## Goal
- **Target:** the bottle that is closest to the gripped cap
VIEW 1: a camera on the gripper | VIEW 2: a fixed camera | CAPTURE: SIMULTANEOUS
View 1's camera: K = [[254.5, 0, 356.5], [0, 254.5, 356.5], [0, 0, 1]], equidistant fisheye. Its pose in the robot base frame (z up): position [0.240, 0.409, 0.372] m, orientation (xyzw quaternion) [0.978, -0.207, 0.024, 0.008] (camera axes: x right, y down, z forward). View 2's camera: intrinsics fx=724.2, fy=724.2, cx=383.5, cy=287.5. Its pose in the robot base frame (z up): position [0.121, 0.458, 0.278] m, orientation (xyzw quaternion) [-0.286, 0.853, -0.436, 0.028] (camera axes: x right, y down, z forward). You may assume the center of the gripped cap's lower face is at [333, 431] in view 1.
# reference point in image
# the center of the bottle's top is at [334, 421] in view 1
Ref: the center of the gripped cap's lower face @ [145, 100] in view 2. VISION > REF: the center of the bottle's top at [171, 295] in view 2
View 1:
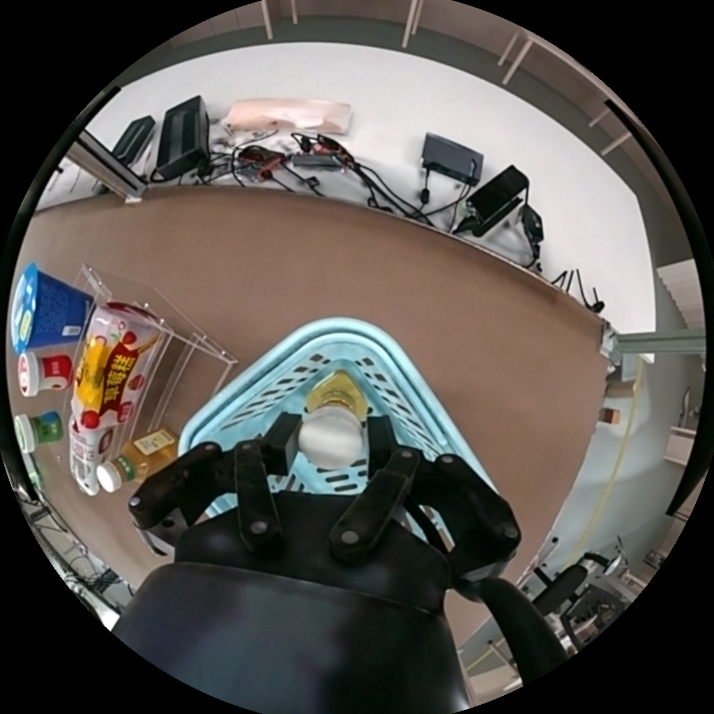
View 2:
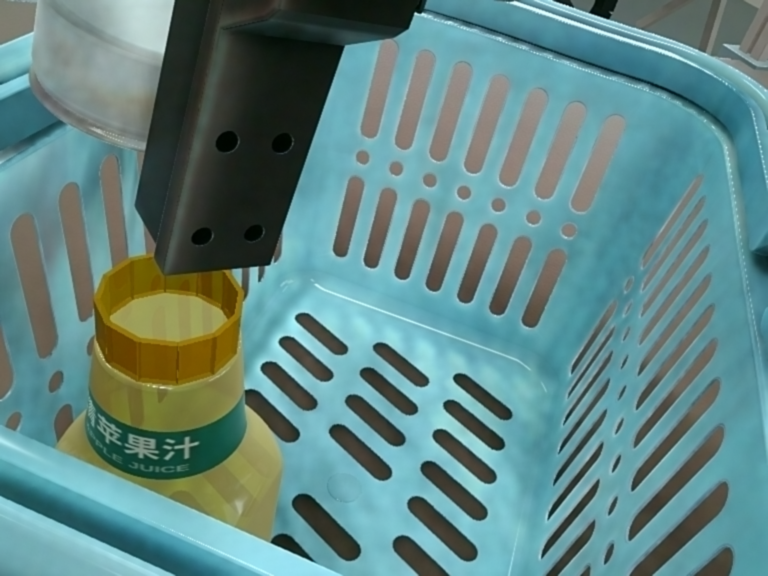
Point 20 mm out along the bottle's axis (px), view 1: [333, 427]
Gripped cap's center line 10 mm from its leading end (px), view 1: [331, 439]
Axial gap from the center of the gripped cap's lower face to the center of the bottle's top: 48.6 mm
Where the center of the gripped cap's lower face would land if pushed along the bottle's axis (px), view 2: [146, 298]
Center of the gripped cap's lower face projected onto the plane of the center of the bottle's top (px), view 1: [335, 414]
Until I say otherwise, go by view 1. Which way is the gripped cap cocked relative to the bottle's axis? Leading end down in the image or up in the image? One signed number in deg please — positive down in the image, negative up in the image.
-9
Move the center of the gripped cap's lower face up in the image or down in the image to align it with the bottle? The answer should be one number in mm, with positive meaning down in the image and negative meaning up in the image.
5.5
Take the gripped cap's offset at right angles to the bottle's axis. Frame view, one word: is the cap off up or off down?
up
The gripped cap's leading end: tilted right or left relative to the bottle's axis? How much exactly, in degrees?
3° right
